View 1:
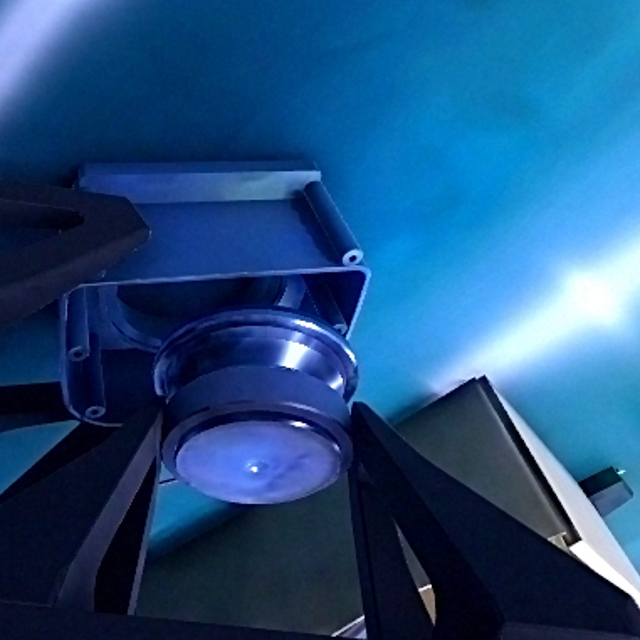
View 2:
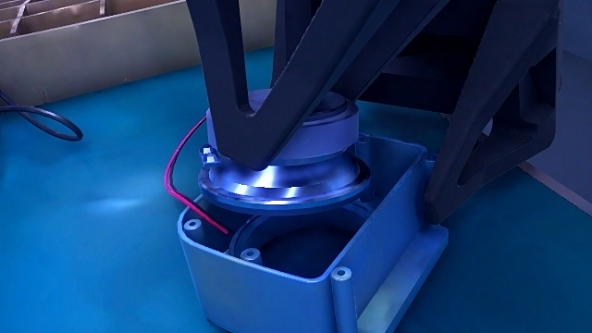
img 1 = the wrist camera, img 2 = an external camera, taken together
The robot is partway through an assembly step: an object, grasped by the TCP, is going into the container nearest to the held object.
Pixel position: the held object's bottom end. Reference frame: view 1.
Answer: (254, 371)
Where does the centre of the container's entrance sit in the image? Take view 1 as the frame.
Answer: (212, 353)
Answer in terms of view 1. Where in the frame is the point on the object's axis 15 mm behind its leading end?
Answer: (255, 422)
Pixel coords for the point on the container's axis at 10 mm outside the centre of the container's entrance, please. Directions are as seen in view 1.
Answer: (220, 384)
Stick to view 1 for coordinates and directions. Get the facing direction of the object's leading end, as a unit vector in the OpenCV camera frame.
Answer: [0.02, -0.64, 0.77]
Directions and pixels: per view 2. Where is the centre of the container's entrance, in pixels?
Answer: (300, 186)
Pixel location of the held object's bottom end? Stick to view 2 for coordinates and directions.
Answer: (284, 182)
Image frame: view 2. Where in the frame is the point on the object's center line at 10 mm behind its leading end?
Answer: (283, 151)
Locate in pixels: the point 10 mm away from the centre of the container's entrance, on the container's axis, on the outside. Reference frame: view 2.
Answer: (296, 160)
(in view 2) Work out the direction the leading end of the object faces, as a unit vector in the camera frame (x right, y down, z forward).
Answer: [0.02, 0.95, 0.32]
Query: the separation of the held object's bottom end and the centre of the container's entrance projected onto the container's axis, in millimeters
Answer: 7.6
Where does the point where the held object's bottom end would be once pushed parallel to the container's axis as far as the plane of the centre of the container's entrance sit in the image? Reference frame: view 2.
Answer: (287, 202)
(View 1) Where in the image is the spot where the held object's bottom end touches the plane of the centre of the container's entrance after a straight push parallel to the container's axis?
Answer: (246, 348)
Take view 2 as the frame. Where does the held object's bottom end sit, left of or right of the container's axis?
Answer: Left
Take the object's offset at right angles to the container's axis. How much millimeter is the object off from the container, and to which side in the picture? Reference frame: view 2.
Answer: 4.8 mm to the left
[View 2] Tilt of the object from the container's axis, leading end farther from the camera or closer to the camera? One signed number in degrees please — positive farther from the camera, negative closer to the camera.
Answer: -12
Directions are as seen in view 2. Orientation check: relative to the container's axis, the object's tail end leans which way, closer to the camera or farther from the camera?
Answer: Farther
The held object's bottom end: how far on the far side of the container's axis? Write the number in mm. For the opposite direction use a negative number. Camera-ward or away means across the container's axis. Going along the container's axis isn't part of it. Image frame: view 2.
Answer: -8.3
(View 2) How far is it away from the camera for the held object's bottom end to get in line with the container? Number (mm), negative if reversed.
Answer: 8.3
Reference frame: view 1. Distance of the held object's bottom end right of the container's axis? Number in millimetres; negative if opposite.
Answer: 9.4
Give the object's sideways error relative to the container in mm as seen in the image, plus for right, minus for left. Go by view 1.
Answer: +9.4 mm
